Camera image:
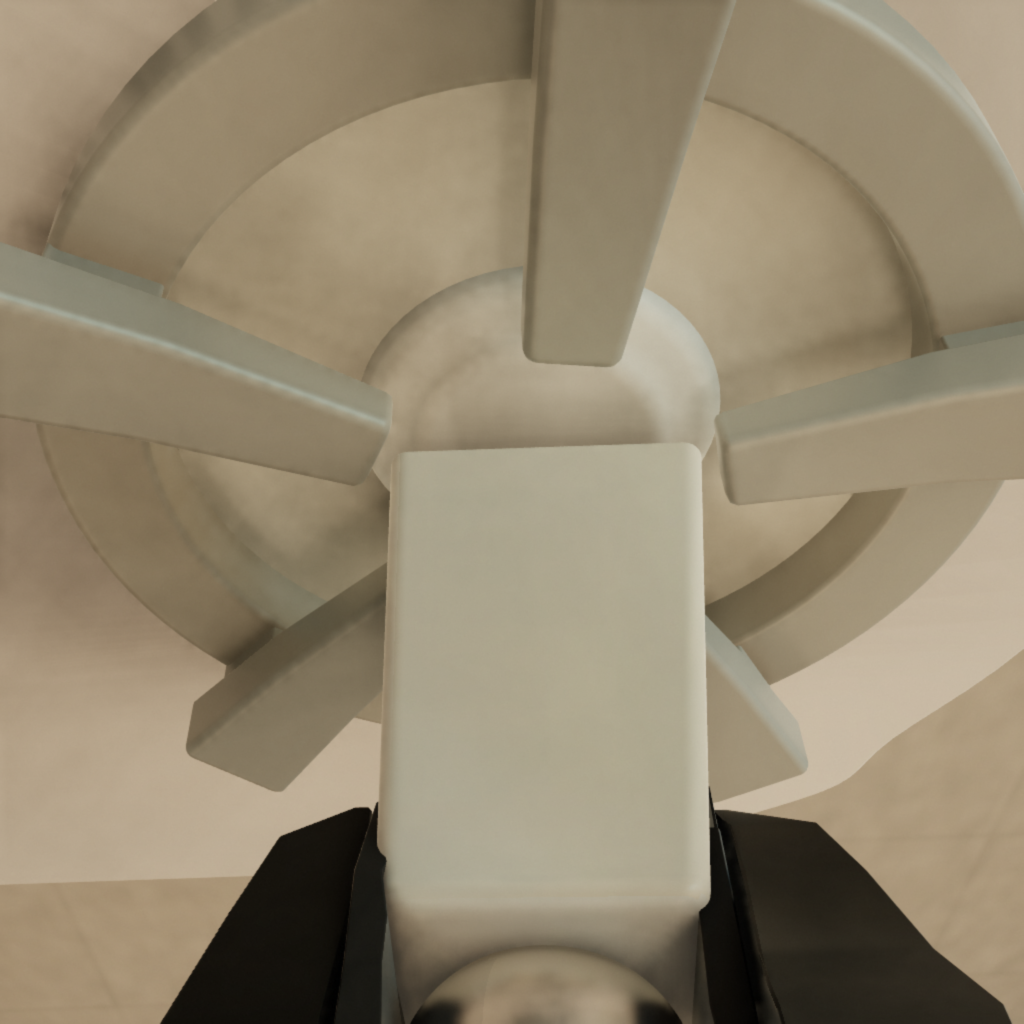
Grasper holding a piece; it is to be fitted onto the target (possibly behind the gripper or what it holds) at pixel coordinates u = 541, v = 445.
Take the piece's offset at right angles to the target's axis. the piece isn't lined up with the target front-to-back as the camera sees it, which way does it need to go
forward, toward the camera

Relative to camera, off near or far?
Far

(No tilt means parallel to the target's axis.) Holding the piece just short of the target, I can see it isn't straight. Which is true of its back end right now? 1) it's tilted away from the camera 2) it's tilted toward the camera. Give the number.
2

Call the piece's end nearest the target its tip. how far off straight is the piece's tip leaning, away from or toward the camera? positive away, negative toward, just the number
+7°

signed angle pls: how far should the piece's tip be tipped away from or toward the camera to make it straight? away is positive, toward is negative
-7°

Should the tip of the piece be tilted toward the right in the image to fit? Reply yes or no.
no

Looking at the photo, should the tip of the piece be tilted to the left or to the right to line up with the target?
To the left.
